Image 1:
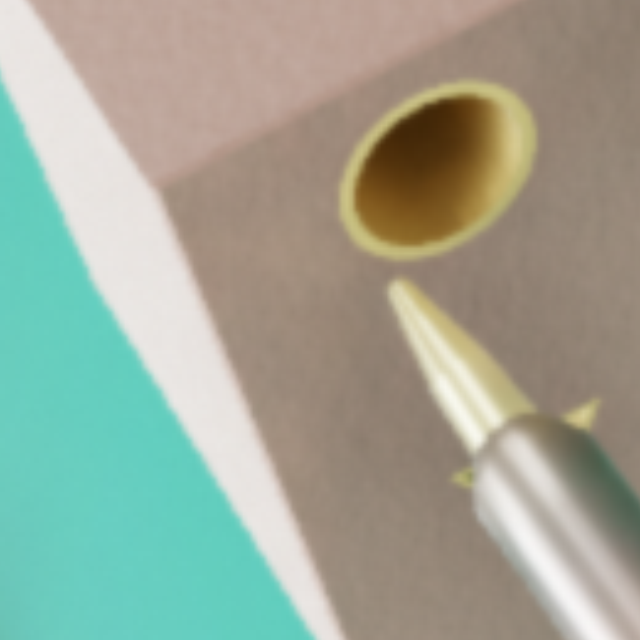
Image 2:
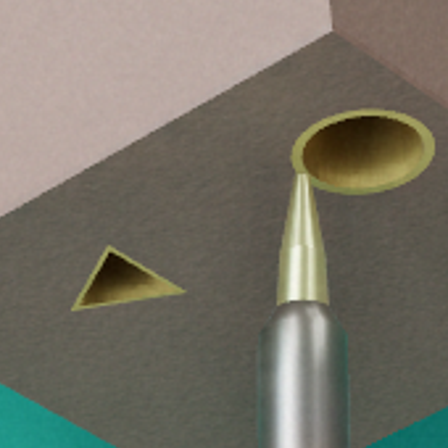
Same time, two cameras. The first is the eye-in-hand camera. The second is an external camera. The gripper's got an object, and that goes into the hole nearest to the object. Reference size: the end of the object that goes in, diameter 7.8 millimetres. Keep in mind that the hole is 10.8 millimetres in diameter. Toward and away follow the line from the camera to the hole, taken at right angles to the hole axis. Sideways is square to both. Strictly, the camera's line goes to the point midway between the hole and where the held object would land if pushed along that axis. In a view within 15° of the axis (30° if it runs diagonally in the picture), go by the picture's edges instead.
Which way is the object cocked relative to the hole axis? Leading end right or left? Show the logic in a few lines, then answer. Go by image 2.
Leading end at (302, 172)
20 mm back along its center line: (303, 378)
If it were straight, that would be at (320, 364)
The difference has a component of 19.3 px left
At about 11.78 px/mm, that's 19.3 / 11.78 = 1.6 mm
Its tail end leans asin(1.6 / 20) = 5° that way, so its leading end points right
So: Right
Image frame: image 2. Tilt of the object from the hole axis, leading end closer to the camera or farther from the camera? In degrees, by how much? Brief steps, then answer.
Leading end at (302, 172)
20 mm back along its center line: (303, 378)
If it were straight, that would be at (320, 364)
The difference has a component of 13.3 px farther from the camera
At about 6.37 px/mm, that's 13.3 / 6.37 = 2.1 mm
Its tail end leans asin(2.1 / 20) = 6° that way, so its leading end points closer to the camera
So: Closer, 6°
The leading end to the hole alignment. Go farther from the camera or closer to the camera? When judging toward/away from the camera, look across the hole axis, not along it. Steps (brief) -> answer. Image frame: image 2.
Image 2: leading end at (302, 172), hole at (363, 152)
Image 1: leading end at (393, 282), hole at (438, 171)
Let g be the gap along the axis, d the offset away from image 2's camera, and s the offset to the right in image 2
s ≈ -5.5 mm
In image 2 it looks 1.2 mm out along the axis: 0.81 g + 0.58 d + 0.01 s = 1.2
In image 1 it looks -5.9 mm across the axis (right is positive): 0.66 d + 0.75 s = -5.9
Solving: g = 3.5 mm, d = -2.7 mm
So: Farther
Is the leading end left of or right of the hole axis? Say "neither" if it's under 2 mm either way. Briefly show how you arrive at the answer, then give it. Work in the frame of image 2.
Leading end at (302, 172), hole at (363, 152)
Gap along the axis ≈ 3.4 mm
Pushed straight in, it lands at (298, 141)
Its miss has a component of 62.7 px left
Scale that way ≈ 11.37 px/mm
Offset = 62.7 / 11.37 = 5.5 mm
So: Left
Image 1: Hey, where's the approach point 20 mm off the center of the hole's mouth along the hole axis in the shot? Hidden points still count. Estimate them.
(596, 384)
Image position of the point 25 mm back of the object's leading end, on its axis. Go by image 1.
(616, 586)
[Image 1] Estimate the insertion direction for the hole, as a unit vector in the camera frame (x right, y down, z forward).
[-0.42, -0.63, 0.65]
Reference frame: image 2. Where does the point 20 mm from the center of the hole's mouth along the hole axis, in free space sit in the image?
(383, 341)
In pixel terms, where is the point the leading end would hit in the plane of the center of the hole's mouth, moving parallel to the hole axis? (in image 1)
(368, 247)
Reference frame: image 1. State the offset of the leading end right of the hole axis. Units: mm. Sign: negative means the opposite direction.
-5.9
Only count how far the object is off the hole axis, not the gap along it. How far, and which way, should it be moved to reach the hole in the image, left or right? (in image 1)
5.9 mm right
